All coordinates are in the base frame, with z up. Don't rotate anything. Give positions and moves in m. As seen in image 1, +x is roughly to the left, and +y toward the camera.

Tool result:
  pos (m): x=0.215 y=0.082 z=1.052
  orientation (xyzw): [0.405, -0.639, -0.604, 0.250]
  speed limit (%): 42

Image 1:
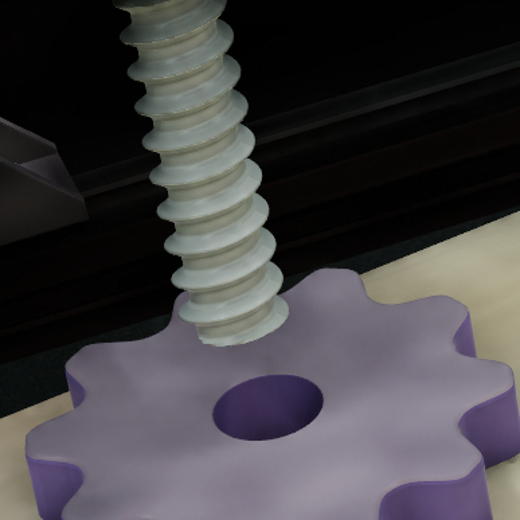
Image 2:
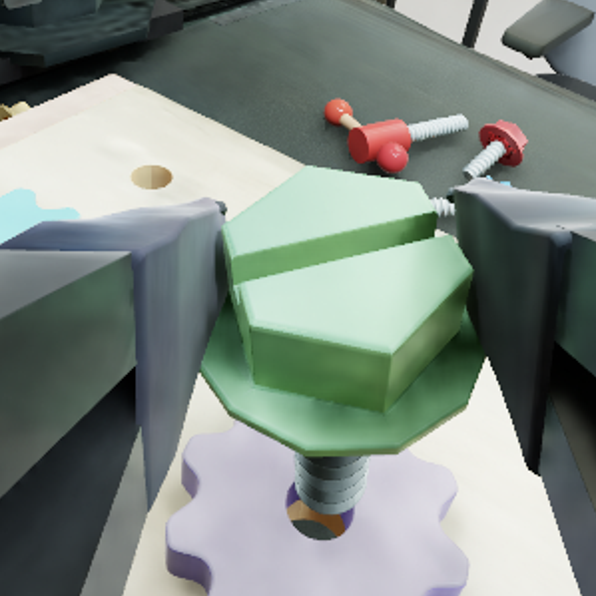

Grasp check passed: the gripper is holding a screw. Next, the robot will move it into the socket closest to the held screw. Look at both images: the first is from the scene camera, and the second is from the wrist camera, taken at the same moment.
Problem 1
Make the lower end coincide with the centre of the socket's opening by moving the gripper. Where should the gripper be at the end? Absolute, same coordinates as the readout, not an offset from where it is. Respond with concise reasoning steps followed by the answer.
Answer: Now at x=0.215 y=0.082 z=1.052
Move by x=-0.001 y=0.001 z=-0.010
x: 0.215 - 0.001 = 0.214
y: 0.082 + 0.001 = 0.083
z: 1.052 - 0.010 = 1.042
Answer: x=0.214 y=0.083 z=1.042
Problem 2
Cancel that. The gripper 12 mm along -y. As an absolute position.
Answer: x=0.215 y=0.070 z=1.052
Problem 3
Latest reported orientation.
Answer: [0.405, -0.639, -0.604, 0.250]
